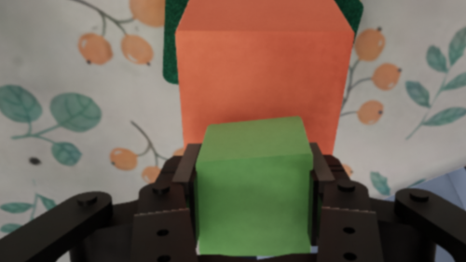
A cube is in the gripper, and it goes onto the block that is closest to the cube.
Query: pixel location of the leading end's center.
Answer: [254, 159]
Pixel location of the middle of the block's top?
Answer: [262, 109]
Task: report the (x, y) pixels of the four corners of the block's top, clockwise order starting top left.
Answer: [172, 28], [355, 31], [333, 175], [185, 173]
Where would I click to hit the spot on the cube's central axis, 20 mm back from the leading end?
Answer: [255, 181]
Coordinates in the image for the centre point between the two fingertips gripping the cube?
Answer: [252, 172]
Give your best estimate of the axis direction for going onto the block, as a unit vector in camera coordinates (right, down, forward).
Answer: [-0.02, -0.52, 0.86]
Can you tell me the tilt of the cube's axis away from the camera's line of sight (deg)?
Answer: 23
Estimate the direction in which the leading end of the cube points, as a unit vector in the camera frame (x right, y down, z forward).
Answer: [-0.03, -0.26, 0.97]
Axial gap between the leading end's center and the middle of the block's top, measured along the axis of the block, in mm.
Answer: 16 mm
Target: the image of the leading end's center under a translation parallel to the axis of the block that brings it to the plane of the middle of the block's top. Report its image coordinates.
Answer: [254, 136]
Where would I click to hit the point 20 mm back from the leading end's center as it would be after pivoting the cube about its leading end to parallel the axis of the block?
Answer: [254, 194]
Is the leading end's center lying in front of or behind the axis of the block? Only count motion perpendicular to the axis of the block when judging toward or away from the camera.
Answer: behind
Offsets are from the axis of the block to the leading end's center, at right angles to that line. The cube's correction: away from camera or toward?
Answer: Toward the camera.
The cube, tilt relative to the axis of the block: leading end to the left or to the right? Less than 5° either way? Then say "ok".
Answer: ok
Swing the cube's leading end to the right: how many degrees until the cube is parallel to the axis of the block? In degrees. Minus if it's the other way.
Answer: 1
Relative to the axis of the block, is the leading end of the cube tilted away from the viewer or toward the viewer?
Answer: away
